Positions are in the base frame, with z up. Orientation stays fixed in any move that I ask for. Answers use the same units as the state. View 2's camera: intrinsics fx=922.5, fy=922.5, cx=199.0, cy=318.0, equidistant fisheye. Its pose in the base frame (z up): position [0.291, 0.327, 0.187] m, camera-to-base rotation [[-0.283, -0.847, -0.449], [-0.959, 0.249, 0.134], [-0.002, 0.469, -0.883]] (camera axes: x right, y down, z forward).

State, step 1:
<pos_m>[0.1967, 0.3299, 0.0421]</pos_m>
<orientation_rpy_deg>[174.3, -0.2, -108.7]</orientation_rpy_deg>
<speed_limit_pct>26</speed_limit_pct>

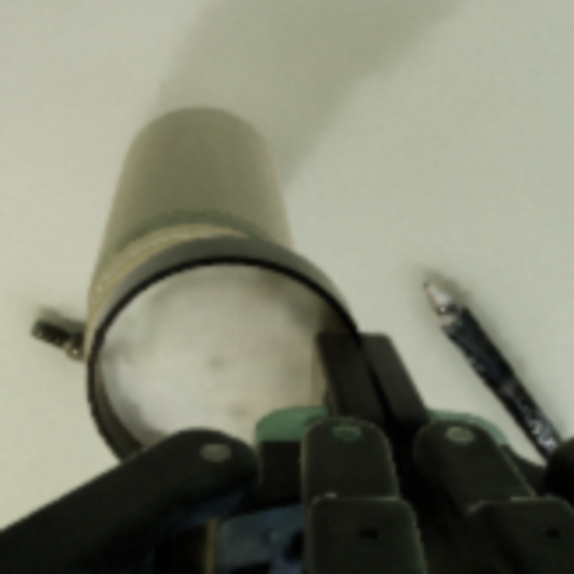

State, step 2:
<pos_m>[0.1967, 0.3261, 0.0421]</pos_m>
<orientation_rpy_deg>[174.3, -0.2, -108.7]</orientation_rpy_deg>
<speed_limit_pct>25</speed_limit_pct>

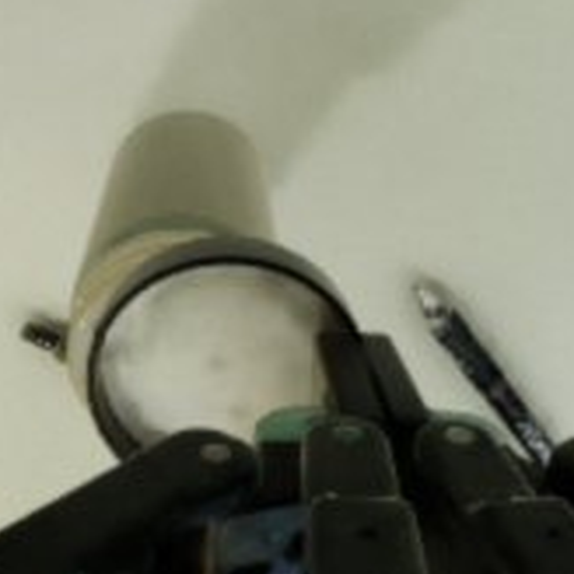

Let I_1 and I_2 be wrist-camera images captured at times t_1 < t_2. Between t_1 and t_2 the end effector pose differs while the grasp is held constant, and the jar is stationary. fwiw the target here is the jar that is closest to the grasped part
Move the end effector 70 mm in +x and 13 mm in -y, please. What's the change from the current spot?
[0.0700, -0.0130, 0.0000]
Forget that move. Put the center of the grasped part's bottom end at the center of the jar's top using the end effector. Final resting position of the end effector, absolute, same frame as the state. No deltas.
[0.1967, 0.3363, 0.0393]
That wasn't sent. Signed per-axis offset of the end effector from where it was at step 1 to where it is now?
[0.0000, -0.0038, 0.0000]
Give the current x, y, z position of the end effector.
[0.1967, 0.3261, 0.0421]
